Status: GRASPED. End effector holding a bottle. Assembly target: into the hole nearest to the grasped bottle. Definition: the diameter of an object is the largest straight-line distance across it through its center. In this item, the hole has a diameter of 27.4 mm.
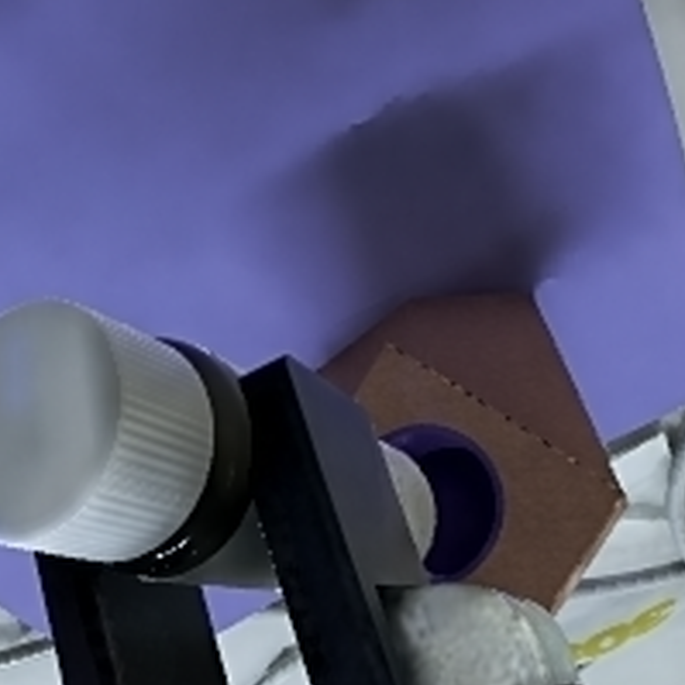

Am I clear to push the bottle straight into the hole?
Not yet. Tilt the bottle's back end 5° right and 5° toward the bottom of the picture, pivoting on its leading end. Shift the bottle 2.1 mm right and 3.3 mm toward the top of the picture. Then slide it straight in.
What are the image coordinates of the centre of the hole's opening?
[422, 506]
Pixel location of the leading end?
[366, 520]
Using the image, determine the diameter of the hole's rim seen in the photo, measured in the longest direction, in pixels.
150 px
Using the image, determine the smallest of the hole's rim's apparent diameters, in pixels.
144 px
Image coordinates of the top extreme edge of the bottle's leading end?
[367, 446]
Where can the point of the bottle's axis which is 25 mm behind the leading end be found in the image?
[296, 500]
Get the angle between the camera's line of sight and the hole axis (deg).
13°
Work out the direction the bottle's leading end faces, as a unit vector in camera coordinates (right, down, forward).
[0.44, 0.20, 0.88]
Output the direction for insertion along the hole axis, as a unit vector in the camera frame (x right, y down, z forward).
[0.36, 0.13, 0.92]
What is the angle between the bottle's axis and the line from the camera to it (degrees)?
22°
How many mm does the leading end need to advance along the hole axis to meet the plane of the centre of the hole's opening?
Unclear from nearly end-on: roughly 17 to 35 mm. A side view would settle it.
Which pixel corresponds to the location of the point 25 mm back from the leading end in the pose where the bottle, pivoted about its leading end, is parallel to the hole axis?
[310, 515]
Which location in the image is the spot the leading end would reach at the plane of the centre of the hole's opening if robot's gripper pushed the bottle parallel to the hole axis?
[411, 525]
